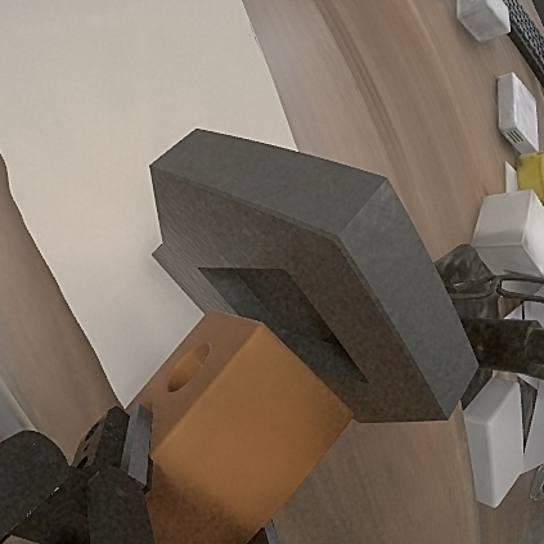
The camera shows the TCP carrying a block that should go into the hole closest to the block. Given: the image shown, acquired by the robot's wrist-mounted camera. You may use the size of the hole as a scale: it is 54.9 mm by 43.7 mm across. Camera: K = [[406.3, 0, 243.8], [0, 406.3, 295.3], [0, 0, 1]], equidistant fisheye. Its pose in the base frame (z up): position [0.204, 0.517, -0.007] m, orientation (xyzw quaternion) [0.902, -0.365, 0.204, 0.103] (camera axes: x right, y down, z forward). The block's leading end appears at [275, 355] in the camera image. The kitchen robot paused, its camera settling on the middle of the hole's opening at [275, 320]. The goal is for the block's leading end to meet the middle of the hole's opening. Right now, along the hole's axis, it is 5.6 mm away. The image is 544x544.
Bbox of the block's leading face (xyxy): [210, 307, 357, 414]
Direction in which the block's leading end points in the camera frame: [0.65, -0.73, 0.20]
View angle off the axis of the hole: 73°
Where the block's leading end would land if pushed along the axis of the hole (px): [286, 342]

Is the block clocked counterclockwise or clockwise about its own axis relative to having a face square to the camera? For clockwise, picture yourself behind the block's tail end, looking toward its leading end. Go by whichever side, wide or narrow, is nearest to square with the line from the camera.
Clockwise

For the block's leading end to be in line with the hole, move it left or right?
Left

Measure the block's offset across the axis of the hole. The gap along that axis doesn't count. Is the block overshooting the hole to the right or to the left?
right

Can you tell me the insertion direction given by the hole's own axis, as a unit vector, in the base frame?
[1.00, 0.00, 0.00]

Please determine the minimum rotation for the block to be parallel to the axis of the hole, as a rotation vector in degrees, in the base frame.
[0, 5, -3]

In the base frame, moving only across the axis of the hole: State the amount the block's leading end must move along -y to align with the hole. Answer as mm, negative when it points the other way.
-11.7

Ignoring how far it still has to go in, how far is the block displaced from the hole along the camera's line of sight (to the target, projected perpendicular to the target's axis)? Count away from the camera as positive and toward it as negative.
+10.9 mm

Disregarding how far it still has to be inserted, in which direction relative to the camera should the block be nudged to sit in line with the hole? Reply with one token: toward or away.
toward

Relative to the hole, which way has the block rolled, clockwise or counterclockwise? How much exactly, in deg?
7° counterclockwise

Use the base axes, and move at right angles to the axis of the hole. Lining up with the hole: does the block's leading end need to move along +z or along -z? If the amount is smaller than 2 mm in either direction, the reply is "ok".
+z

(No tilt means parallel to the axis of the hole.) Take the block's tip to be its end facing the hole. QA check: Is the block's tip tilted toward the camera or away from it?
The tip is tilted 5° toward the camera.

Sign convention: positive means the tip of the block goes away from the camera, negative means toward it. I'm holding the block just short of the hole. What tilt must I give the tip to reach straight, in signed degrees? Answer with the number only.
5

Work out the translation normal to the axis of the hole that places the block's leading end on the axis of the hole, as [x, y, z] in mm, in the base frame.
[0.0, 11.7, 6.1]
